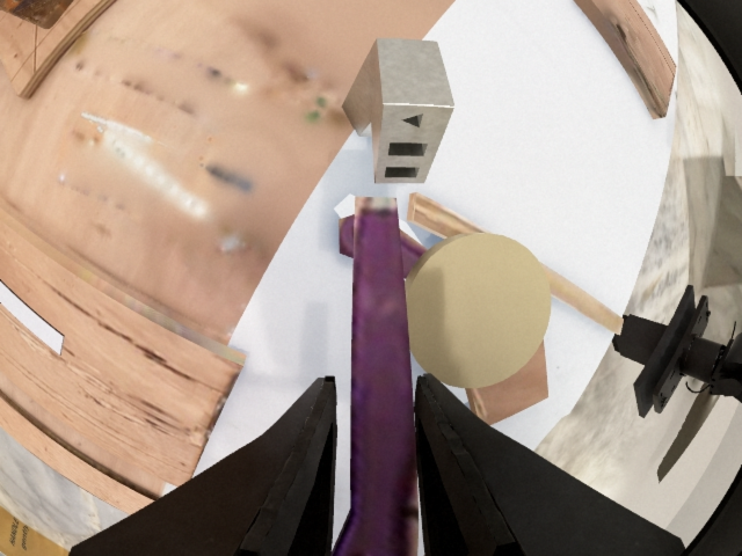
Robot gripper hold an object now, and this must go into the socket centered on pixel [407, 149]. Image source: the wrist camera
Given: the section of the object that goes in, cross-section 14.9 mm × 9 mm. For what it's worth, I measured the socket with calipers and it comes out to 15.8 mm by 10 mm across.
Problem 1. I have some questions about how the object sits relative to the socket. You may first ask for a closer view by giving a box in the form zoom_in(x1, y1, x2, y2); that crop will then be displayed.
zoom_in(180, 50, 540, 410)
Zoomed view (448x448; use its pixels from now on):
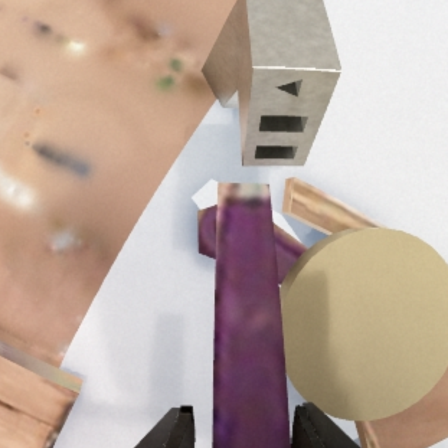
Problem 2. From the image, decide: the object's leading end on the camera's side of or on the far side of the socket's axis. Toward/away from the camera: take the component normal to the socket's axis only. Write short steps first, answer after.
Leading end at (243, 189), socket at (282, 124)
Gap along the axis ≈ 30.9 mm
Pushed straight in, it lands at (238, 101)
Its miss has a component of 25.7 px towards the camera
Scale that way ≈ 1.76 px/mm
Offset = 25.7 / 1.76 = 14.6 mm
Answer: camera's side
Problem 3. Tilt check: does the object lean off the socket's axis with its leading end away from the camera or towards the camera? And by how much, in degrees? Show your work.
If it were straight, the object would be seen about 65° from end-on
It's seen about 61° from end-on
Its back end leans 65 - 61 = 4° towards the camera, so its leading end points away from the camera
Answer: away, 4°
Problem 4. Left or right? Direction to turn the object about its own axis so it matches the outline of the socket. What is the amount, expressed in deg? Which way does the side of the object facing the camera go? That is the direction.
right, 3°
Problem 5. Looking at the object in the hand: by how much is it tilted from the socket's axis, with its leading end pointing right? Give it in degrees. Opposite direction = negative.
1
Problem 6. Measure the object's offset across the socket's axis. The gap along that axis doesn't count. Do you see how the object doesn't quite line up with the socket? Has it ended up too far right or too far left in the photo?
It's ended up too far left.
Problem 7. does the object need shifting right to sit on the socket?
yes
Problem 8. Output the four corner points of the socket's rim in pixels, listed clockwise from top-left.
(261, 115), (308, 116), (303, 132), (258, 131)
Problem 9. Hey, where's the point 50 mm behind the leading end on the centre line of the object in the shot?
(248, 375)
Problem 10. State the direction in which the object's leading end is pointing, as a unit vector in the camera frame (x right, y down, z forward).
[-0.02, -0.96, 0.26]
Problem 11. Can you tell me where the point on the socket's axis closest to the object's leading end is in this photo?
(291, 206)
